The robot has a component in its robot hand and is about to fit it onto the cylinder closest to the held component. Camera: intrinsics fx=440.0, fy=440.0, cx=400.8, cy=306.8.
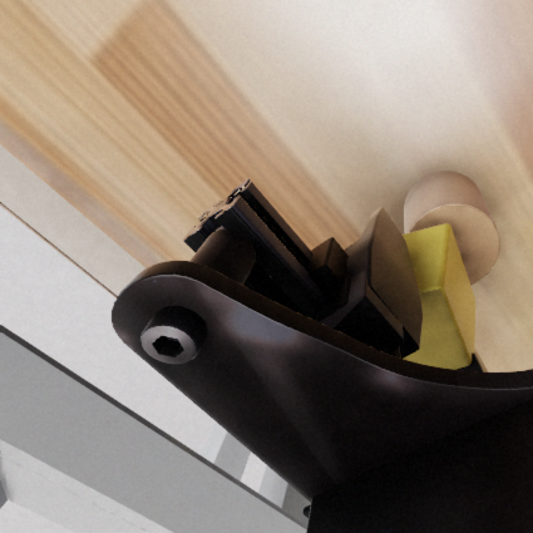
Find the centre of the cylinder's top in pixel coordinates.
[452, 250]
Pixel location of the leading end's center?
[414, 274]
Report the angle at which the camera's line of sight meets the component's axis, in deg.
36 deg
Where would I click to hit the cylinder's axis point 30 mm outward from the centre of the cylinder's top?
[466, 308]
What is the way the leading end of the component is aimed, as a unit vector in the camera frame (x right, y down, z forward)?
[0.14, -0.64, 0.75]
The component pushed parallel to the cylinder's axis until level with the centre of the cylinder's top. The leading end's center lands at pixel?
[414, 264]
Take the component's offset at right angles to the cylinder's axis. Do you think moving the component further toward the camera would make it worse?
No
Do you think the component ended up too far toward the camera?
No
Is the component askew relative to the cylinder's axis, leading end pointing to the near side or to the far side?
Near side
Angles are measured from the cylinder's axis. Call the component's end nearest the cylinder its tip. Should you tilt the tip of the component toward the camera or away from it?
away
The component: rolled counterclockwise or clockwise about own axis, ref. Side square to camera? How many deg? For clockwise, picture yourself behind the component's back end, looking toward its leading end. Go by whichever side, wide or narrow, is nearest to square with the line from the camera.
Counterclockwise, 29 deg
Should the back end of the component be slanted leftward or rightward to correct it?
It should be slanted rightward.
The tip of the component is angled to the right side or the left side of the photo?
It is angled to the right side.
